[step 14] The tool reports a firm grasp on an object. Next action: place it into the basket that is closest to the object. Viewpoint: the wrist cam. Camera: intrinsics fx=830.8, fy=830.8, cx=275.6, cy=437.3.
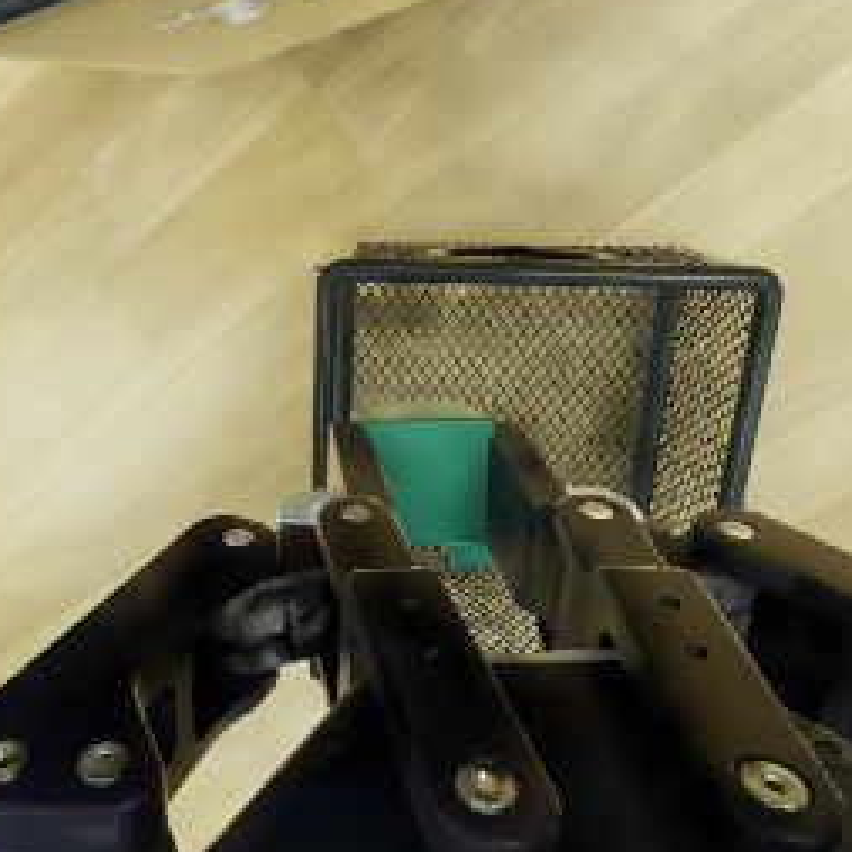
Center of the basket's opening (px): (519, 503)
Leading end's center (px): (404, 458)
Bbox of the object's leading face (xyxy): [348, 400, 462, 514]
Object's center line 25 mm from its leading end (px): (427, 484)
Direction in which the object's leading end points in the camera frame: [-0.03, -0.18, 0.98]
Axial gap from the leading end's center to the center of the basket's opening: 10.6 mm
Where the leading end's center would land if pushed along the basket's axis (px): (404, 442)

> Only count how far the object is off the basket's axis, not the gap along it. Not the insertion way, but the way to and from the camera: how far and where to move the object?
21.0 mm farther from the camera

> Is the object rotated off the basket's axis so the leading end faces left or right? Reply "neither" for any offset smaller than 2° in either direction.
Left

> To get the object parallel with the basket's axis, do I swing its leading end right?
Yes

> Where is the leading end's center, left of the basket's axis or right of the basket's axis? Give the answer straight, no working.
Left

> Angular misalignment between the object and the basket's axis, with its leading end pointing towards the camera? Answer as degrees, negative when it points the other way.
-6

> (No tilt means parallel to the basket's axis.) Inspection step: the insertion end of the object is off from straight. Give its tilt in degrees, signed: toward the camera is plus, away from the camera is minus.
-6°
